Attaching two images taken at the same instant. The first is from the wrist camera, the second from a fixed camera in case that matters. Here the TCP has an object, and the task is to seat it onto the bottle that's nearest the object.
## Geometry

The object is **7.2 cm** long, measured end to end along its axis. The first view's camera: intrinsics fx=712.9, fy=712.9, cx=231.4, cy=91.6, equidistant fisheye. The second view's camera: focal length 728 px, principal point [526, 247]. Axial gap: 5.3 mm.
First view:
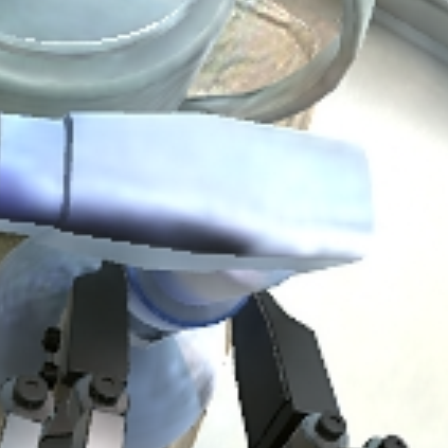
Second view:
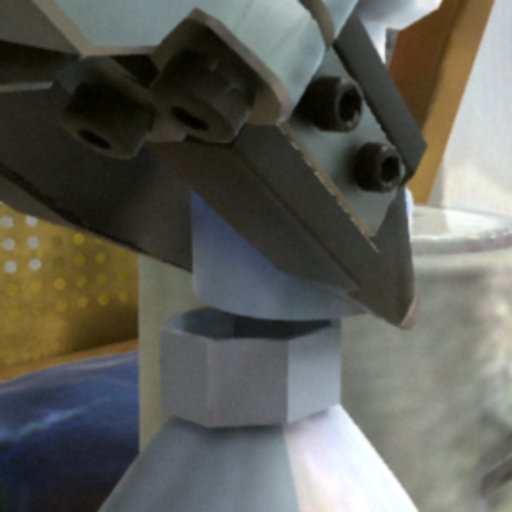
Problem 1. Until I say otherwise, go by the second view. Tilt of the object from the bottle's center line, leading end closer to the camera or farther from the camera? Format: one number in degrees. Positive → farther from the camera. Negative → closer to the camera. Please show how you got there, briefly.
If it were straight, the object would be seen about 79° from end-on
It's seen about 72° from end-on
Its back end leans 79 - 72 = 7° closer to the camera, so its leading end points farther from the camera
=> 7
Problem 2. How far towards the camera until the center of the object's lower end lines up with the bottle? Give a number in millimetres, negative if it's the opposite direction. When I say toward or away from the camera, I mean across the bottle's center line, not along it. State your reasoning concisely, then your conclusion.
The second view: leading end at [305, 283], bottle at [256, 319]
The first view: leading end at [174, 267], bottle at [149, 290]
Let g be the gap along the axis, d the offset away from the second view's camera, and s the offset to the right in the second view
s ≈ 7.1 mm
In the second view it looks 5.5 mm out along the axis: 0.97 g + 0.24 d - 0.01 s = 5.5
In the first view it looks 0.4 mm across the axis (right is positive): -0.95 d + 0.3 s = 0.4
Solving: g = 5.3 mm, d = 1.8 mm
=> 1.8
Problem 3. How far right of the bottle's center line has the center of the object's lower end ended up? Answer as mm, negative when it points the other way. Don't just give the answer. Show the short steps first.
Leading end at [305, 283], bottle at [256, 319]
Gap along the axis ≈ 5.3 mm
Pushed straight on, it lands at [304, 315]
Its miss has a component of 48.1 px right
Scale that way ≈ 6.74 px/mm
Offset = 48.1 / 6.74 = 7.1 mm
=> 7.1
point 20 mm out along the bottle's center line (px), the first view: [168, 271]
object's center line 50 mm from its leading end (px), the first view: [255, 231]
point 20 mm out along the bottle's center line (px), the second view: [257, 190]
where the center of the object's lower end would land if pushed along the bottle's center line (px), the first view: [169, 272]
